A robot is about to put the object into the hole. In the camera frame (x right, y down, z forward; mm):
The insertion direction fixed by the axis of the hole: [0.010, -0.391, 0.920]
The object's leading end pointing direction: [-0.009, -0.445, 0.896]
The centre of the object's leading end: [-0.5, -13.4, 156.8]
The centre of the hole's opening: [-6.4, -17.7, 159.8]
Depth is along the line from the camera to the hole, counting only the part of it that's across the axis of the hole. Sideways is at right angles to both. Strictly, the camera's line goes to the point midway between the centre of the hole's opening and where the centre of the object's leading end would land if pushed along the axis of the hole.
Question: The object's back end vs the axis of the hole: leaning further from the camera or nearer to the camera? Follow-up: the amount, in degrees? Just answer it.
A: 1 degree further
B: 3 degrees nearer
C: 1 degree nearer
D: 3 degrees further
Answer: D
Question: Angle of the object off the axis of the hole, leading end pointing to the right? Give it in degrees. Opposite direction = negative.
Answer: -1
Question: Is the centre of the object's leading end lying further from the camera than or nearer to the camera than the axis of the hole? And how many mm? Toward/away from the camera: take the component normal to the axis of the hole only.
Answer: 2 mm further
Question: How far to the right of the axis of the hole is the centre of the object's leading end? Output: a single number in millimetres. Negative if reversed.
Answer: +6
